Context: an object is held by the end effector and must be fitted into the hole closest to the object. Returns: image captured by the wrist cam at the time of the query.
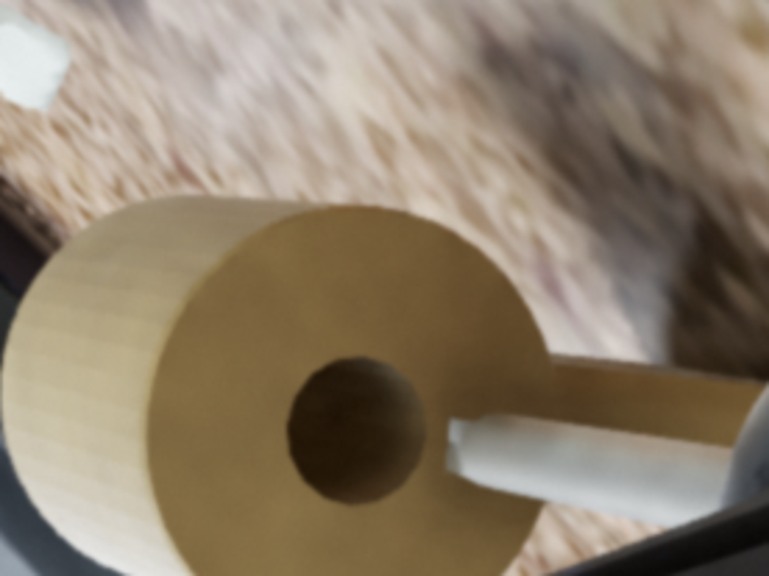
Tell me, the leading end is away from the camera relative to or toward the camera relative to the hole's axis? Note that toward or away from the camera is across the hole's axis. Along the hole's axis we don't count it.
Away
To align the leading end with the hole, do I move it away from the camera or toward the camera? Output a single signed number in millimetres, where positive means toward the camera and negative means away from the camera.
6.6
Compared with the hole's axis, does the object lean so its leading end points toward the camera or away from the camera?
Away
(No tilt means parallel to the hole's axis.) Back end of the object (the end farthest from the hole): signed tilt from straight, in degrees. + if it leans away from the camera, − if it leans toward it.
-6°
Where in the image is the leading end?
[454, 442]
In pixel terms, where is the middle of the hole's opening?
[356, 430]
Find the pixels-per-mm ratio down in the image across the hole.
14.4
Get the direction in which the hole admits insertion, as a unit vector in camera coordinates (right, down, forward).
[-0.34, -0.12, 0.93]
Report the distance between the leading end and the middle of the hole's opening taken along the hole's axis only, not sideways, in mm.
1.9 mm
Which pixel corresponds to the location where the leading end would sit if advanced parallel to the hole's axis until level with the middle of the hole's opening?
[444, 440]
